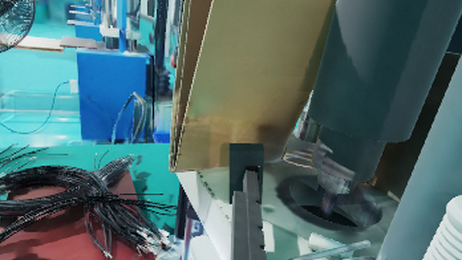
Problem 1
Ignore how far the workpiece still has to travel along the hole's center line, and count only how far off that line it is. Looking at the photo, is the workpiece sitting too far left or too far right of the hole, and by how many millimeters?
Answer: Too far left, 2.6 mm

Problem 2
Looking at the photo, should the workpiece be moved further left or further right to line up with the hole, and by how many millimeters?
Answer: Further right, 2.6 mm

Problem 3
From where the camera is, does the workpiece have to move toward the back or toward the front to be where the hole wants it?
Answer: back
